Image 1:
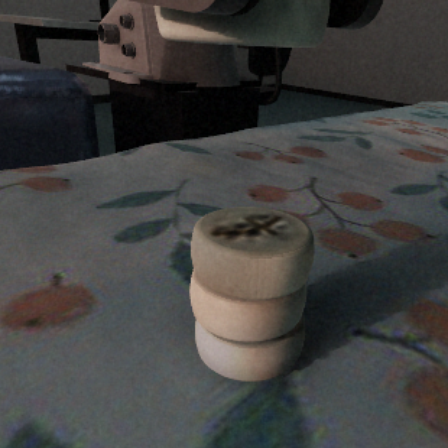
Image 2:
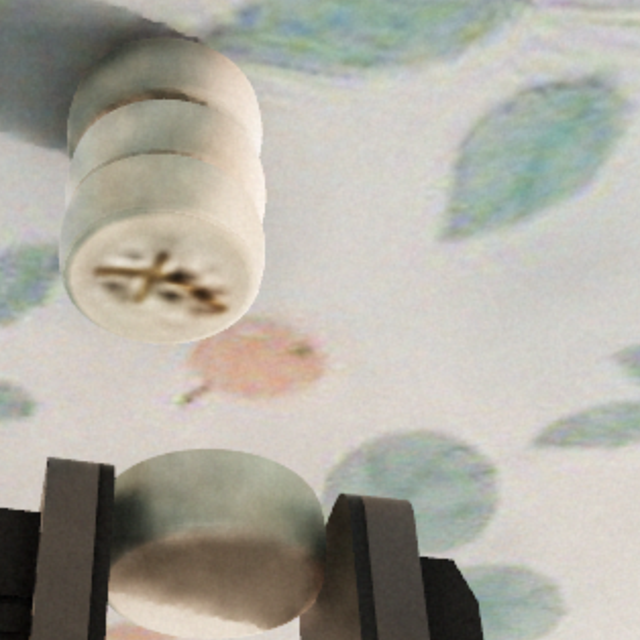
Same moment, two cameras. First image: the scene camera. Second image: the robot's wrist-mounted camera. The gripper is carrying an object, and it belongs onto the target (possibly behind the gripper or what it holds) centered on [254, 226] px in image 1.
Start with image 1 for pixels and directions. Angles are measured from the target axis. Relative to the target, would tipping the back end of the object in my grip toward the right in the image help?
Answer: Yes
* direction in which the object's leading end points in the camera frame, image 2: [0.03, -0.83, 0.55]
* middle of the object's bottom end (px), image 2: [209, 507]
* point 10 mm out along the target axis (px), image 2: [156, 346]
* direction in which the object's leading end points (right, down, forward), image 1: [-0.04, 0.88, 0.47]

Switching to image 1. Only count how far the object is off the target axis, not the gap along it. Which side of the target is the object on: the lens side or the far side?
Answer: the lens side

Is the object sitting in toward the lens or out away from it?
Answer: in
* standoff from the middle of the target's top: 3.23 cm
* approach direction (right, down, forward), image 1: [-0.08, 0.88, 0.47]
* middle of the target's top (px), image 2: [160, 282]
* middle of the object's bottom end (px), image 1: [242, 43]
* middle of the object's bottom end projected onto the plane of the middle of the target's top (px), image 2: [216, 286]
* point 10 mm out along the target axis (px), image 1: [257, 177]

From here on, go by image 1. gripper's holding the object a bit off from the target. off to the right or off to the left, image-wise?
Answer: to the left

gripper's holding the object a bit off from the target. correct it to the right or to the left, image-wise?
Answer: to the right
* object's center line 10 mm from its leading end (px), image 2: [208, 588]
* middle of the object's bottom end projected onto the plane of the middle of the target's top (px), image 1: [235, 238]

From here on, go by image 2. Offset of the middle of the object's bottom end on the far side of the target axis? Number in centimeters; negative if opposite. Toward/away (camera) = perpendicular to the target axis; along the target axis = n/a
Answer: 0.02

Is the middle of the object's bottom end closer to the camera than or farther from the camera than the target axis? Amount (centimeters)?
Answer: 0.02 cm farther
